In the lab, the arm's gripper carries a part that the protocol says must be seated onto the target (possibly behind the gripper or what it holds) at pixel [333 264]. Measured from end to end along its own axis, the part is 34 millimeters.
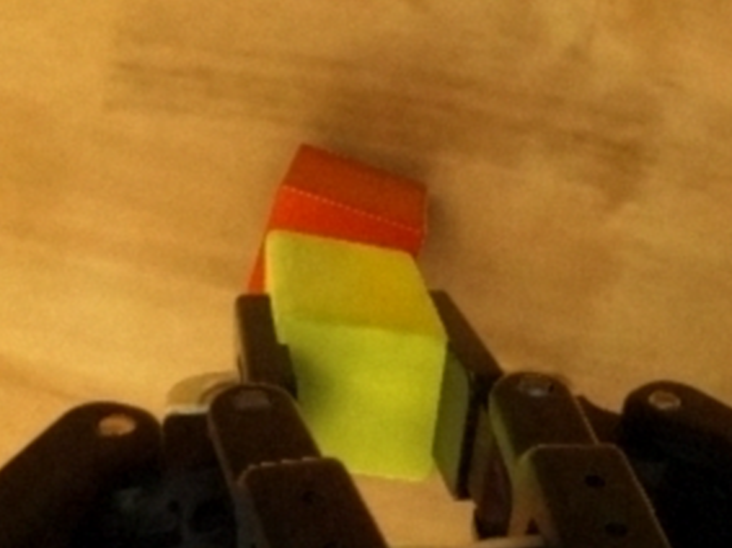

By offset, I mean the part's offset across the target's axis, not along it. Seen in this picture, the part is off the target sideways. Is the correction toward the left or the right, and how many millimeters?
Toward the left, 3.0 mm

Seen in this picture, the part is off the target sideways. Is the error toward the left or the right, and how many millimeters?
Toward the right, 3.0 mm

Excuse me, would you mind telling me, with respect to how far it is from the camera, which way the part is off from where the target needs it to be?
Too near the camera

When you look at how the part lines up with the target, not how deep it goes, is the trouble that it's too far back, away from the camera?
No

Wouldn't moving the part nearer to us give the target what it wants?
No

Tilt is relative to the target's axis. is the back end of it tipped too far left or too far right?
right

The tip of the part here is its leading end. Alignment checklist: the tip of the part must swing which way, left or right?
right
